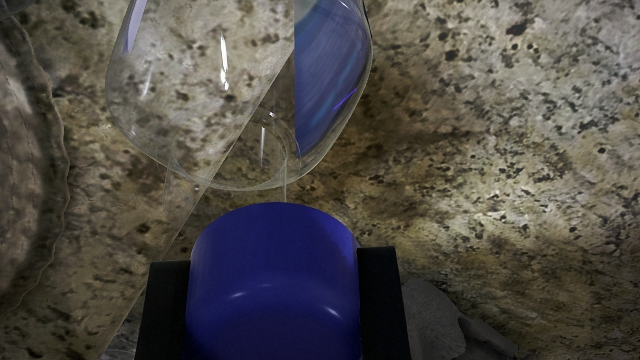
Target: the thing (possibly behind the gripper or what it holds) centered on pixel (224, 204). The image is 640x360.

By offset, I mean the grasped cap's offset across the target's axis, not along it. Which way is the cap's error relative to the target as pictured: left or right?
Right

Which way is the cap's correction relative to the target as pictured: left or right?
Left

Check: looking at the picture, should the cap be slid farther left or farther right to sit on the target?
Farther left

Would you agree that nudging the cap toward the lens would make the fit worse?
Yes

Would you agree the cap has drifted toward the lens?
Yes
